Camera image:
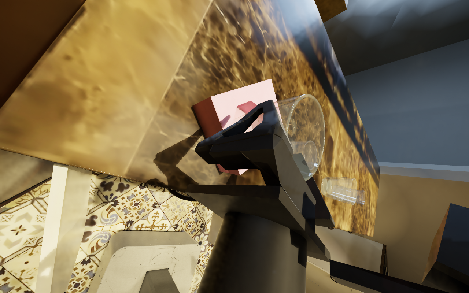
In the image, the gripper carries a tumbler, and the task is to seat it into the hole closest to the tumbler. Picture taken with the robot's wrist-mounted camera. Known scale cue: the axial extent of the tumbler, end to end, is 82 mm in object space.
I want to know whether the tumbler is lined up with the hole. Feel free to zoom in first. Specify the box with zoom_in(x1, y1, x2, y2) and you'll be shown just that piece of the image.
zoom_in(170, 50, 340, 220)
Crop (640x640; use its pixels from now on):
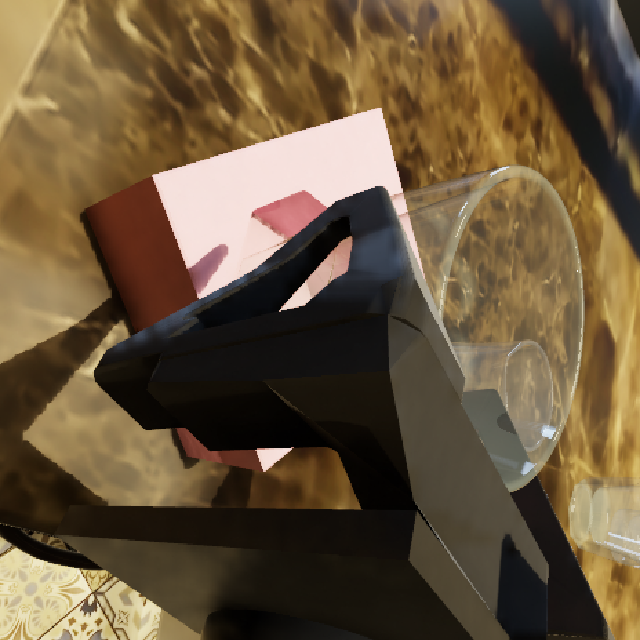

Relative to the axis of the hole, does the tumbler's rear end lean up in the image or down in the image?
down

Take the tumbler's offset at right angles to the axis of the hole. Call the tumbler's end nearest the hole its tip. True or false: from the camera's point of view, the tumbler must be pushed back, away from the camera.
True

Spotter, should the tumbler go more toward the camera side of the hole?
No

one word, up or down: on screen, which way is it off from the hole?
down

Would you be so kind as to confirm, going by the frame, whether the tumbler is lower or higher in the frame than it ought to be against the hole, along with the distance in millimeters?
Lower, 12 mm

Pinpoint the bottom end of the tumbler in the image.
[287, 327]

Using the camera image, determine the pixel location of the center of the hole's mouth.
[308, 291]

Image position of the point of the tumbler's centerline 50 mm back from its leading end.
[411, 330]

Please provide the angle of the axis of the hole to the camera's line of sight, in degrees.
48°

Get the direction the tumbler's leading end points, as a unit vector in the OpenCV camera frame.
[-0.65, -0.07, 0.76]

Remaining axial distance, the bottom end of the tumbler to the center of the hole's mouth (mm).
3 mm

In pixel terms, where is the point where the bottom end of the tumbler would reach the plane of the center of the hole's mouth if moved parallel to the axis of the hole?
[282, 327]

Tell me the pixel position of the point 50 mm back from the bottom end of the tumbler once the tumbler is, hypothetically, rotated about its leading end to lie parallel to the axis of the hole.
[411, 317]

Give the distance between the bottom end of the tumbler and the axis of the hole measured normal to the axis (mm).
20 mm

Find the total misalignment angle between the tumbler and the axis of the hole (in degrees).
4°
